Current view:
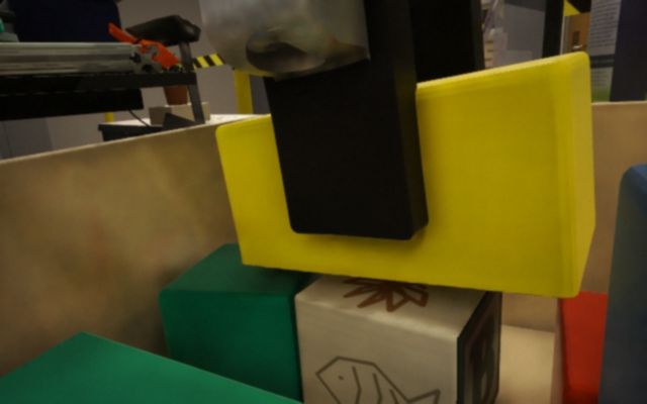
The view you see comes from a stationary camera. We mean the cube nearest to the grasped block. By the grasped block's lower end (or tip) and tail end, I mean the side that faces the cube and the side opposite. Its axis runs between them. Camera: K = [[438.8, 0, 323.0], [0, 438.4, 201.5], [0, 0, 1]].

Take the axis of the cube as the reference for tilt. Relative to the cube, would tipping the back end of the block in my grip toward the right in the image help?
Yes
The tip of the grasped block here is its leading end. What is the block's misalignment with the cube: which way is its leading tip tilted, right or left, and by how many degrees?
Right, 7 degrees
